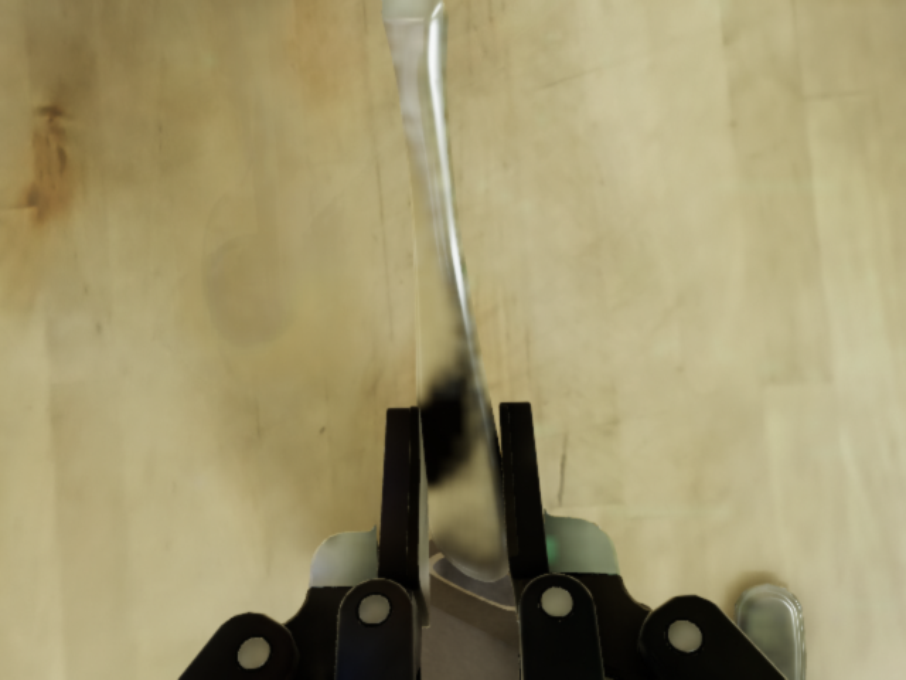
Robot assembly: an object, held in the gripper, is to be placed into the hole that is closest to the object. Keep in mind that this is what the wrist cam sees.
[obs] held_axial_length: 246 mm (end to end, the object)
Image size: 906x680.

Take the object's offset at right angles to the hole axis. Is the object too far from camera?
No
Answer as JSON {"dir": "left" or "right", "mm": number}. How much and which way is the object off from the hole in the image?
{"dir": "left", "mm": 2}
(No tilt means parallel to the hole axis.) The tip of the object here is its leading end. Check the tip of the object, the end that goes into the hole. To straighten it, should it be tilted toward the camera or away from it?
Toward the camera
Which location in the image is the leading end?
(471, 569)
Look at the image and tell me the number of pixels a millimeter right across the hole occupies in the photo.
4.4
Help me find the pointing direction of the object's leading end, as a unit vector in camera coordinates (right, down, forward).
[0.09, 0.85, 0.52]
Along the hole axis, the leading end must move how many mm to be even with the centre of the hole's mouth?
4 mm
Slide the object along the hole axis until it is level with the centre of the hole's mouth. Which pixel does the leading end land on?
(472, 585)
